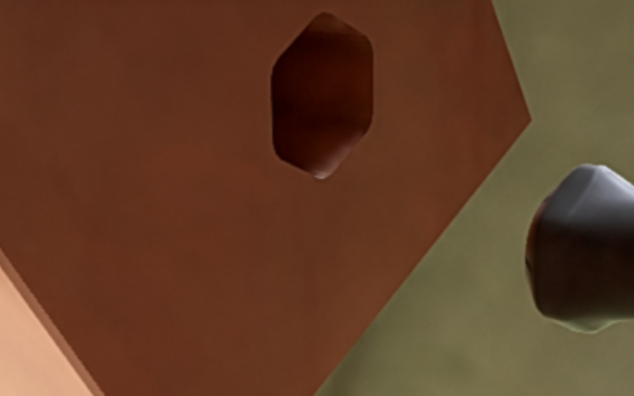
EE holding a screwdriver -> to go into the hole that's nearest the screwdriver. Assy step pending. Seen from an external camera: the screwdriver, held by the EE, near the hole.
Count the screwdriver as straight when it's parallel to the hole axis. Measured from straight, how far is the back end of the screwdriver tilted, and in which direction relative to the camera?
2.3°, away from the camera
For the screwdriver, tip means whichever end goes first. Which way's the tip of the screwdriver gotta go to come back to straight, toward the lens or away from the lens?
Away
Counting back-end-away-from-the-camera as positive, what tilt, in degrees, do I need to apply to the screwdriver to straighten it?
-2.3 degrees
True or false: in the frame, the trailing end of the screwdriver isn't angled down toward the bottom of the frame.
True
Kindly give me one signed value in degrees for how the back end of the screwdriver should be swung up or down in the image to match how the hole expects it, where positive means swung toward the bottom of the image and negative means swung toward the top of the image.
+3.7°
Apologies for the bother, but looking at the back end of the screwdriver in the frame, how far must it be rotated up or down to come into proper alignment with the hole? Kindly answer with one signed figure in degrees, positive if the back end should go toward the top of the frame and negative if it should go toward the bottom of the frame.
-3.7°
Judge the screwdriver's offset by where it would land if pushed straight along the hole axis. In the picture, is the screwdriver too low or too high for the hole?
It's too low in the picture.
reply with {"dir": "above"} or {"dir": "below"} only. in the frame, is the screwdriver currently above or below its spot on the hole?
{"dir": "below"}
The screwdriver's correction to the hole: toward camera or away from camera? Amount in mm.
Toward camera, 6.3 mm.
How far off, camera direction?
6.3 mm too far from the camera.
